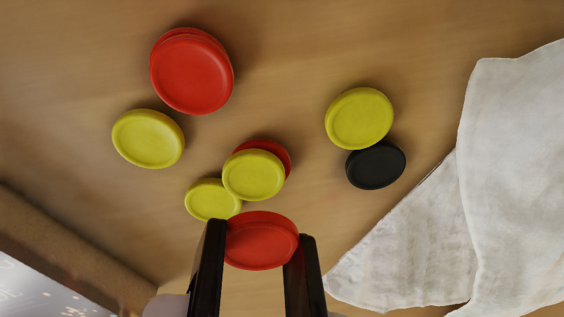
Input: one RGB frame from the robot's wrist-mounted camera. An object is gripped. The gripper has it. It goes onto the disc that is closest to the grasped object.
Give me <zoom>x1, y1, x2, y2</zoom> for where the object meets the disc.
<zoom>140, 87, 370, 317</zoom>
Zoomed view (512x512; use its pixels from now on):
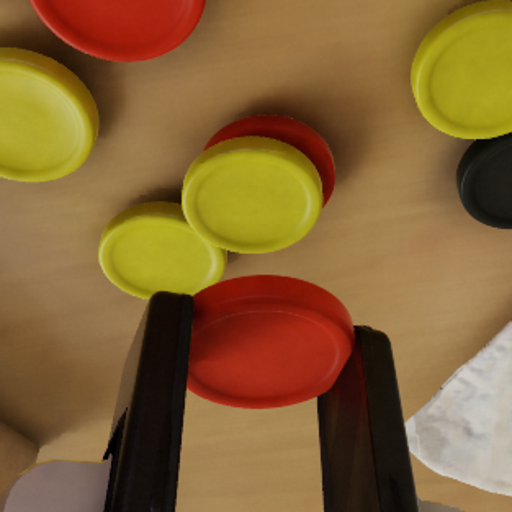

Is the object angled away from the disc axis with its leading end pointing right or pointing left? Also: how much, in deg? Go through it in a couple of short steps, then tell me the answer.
Leading end at (262, 332)
10 mm back along its center line: (262, 383)
If it were straight, that would be at (262, 383)
The difference has a component of 0.4 px right
At about 6.18 px/mm, that's 0.4 / 6.18 = 0.1 mm
Its tail end leans asin(0.1 / 10) = 1° that way, so its leading end points left
Answer: left, 1 deg

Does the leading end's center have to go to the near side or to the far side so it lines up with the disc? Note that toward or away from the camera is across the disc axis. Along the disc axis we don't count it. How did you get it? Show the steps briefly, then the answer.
Leading end at (262, 332), disc at (252, 206)
Gap along the axis ≈ 38.7 mm
Pushed straight on, it lands at (262, 187)
Its miss has a component of 18.6 px to the near side
Scale that way ≈ 3.39 px/mm
Offset = 18.6 / 3.39 = 5.5 mm
Answer: far side

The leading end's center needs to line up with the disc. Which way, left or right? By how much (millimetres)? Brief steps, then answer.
Leading end at (262, 332), disc at (252, 206)
Gap along the axis ≈ 38.7 mm
Pushed straight on, it lands at (262, 187)
Its miss has a component of 9.6 px right
Scale that way ≈ 4.52 px/mm
Offset = 9.6 / 4.52 = 2.1 mm
Answer: left, 2.1 mm

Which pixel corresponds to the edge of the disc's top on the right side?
(323, 206)

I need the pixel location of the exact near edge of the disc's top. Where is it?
(253, 149)

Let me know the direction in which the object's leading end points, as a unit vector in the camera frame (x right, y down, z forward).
[-0.07, -0.63, 0.77]
